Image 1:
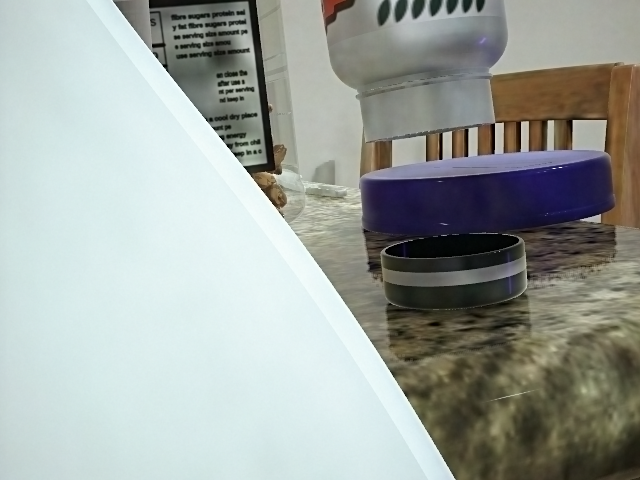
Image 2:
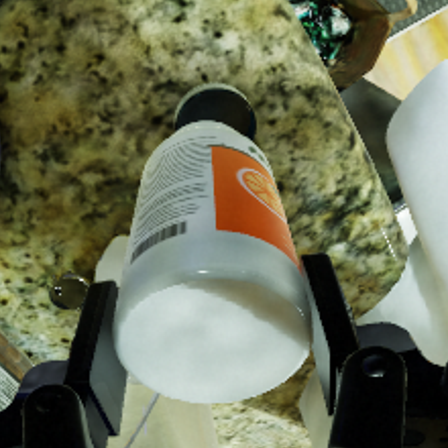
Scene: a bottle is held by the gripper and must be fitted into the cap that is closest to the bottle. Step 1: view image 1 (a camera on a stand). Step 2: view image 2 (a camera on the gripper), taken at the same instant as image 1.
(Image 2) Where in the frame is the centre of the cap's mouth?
(216, 128)
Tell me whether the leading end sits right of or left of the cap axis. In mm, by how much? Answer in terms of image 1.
left, 3 mm
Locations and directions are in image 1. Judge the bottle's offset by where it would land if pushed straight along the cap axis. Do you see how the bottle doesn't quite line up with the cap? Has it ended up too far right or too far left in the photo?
It's ended up too far left.
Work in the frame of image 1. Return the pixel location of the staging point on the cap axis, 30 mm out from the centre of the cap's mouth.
(441, 137)
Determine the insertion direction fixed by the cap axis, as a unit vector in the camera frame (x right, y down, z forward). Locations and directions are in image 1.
[0.11, 0.98, 0.14]
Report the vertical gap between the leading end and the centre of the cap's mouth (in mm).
31 mm
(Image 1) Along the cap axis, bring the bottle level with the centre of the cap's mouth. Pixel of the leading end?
(439, 241)
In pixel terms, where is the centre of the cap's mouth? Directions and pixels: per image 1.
(451, 245)
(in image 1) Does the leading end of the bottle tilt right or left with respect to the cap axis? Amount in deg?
right, 3 deg
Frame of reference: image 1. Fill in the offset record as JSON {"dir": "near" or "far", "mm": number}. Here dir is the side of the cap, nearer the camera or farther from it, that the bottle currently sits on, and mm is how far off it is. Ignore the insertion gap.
{"dir": "far", "mm": 8}
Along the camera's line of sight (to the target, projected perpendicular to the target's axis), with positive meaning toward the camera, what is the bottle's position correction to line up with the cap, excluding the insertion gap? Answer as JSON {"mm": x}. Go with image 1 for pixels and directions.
{"mm": 8}
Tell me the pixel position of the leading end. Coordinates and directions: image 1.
(429, 133)
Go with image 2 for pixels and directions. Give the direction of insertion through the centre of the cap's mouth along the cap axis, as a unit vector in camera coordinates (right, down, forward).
[-0.08, -0.46, 0.88]
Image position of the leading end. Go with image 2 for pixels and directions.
(206, 161)
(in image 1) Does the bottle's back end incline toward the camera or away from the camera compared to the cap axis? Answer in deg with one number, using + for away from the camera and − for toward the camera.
4
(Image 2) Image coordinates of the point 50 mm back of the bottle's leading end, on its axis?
(209, 227)
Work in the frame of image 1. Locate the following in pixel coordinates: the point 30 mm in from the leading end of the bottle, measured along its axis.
(415, 26)
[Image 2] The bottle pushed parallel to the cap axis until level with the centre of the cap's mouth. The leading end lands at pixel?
(201, 136)
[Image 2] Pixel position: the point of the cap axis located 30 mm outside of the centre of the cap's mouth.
(223, 150)
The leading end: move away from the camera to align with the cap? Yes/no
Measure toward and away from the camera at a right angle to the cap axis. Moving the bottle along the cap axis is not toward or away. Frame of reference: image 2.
no
